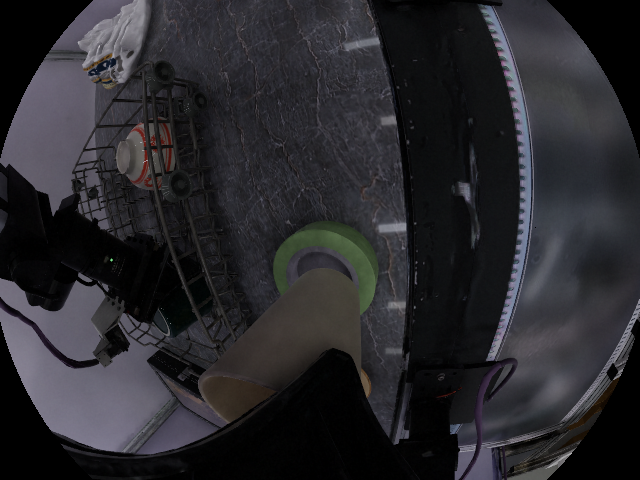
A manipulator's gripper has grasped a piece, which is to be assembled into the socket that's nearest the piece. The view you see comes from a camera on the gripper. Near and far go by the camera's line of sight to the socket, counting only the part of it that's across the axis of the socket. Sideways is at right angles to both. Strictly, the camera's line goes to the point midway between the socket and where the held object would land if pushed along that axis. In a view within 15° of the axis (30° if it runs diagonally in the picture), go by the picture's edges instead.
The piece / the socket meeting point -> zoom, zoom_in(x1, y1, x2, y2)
zoom_in(240, 230, 470, 460)
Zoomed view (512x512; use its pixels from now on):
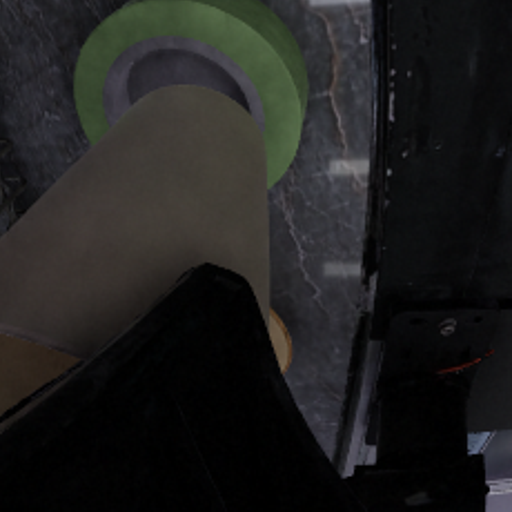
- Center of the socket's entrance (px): (179, 115)
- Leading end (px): (192, 147)
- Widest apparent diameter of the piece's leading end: 144 px
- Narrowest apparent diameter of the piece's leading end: 116 px
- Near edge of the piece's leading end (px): (225, 93)
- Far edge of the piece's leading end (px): (164, 193)
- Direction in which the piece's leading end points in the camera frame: [0.23, -0.33, 0.91]
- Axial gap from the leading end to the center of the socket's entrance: 18 mm
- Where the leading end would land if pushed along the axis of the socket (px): (204, 125)
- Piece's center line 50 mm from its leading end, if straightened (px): (149, 226)
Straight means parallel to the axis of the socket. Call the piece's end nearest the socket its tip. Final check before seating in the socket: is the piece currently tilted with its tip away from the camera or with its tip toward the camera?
It is tilted with its tip 2° away from the camera.
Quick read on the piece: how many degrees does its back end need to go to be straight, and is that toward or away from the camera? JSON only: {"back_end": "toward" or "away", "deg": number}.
{"back_end": "away", "deg": 2}
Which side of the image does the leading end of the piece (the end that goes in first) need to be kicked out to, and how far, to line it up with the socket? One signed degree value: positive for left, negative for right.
-4°
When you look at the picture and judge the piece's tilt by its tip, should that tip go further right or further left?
The tip should go further right.
